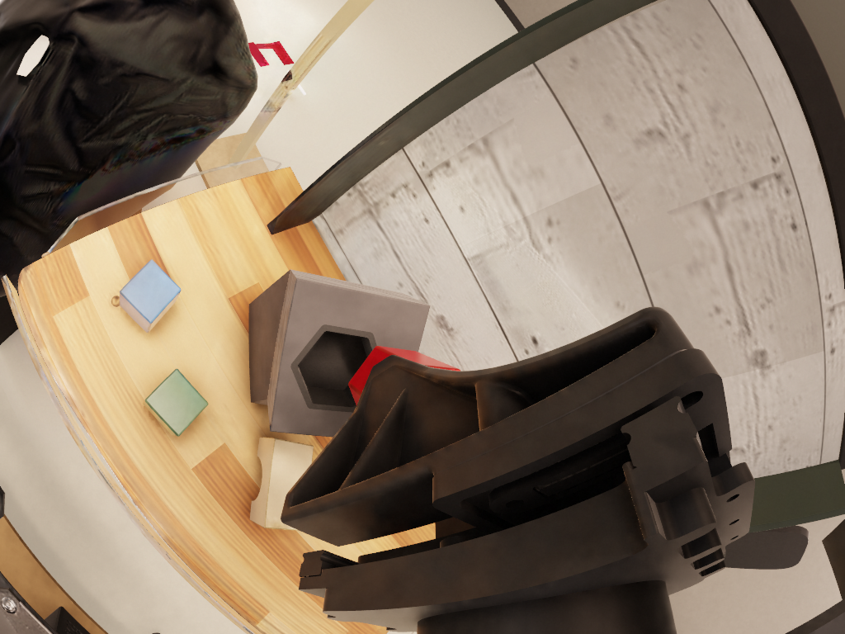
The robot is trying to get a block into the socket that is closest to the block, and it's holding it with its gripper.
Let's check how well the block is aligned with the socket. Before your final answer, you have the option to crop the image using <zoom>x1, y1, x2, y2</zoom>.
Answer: <zoom>230, 220, 490, 480</zoom>
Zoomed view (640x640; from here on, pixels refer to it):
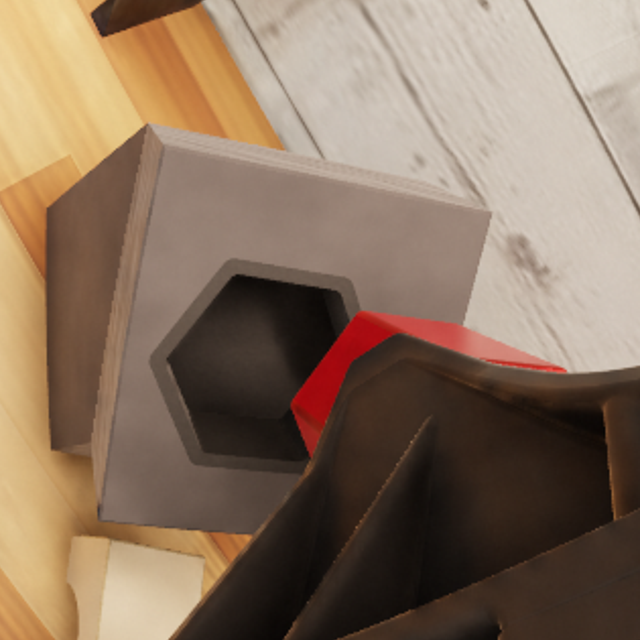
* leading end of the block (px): (391,408)
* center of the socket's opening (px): (269,372)
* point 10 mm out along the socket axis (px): (279,389)
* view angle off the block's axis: 29°
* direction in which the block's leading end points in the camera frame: [-0.47, -0.11, 0.87]
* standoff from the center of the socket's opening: 25.1 mm
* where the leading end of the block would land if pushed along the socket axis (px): (354,365)

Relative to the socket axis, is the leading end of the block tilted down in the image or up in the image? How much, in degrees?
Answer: down, 6°

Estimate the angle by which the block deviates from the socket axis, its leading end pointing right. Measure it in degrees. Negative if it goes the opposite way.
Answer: -5
